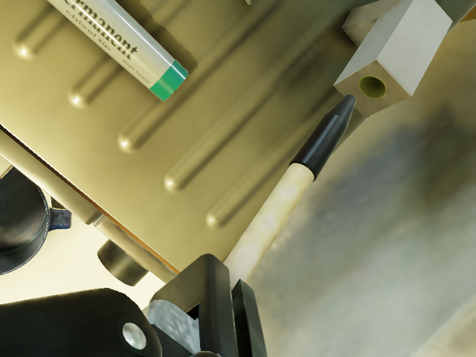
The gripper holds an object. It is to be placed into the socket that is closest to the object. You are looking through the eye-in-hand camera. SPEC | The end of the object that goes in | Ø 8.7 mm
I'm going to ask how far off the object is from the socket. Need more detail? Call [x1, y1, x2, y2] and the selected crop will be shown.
[240, 20, 410, 190]
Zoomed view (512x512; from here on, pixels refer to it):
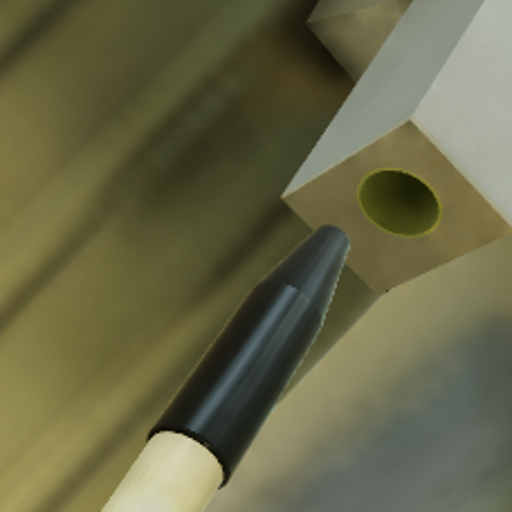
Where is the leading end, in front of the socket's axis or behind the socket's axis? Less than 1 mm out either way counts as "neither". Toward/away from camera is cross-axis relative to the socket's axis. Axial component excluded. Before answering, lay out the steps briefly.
Leading end at (333, 237), socket at (398, 203)
Gap along the axis ≈ 15.9 mm
Pushed straight in, it lands at (391, 145)
Its miss has a component of 46.7 px toward the viewer
Scale that way ≈ 6.47 px/mm
Offset = 46.7 / 6.47 = 7.2 mm
So: In front
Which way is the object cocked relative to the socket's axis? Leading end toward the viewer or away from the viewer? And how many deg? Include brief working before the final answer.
If it were straight, the object would be seen about 48° from end-on
It's seen about 48° from end-on
Its back end leans 48 - 48 = 0°
So: 0 deg
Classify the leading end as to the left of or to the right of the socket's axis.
Left
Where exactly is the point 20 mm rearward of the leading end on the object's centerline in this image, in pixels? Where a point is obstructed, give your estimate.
(249, 363)
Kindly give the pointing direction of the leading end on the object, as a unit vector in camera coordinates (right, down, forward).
[0.54, -0.72, 0.44]
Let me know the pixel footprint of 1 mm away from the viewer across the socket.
6.2
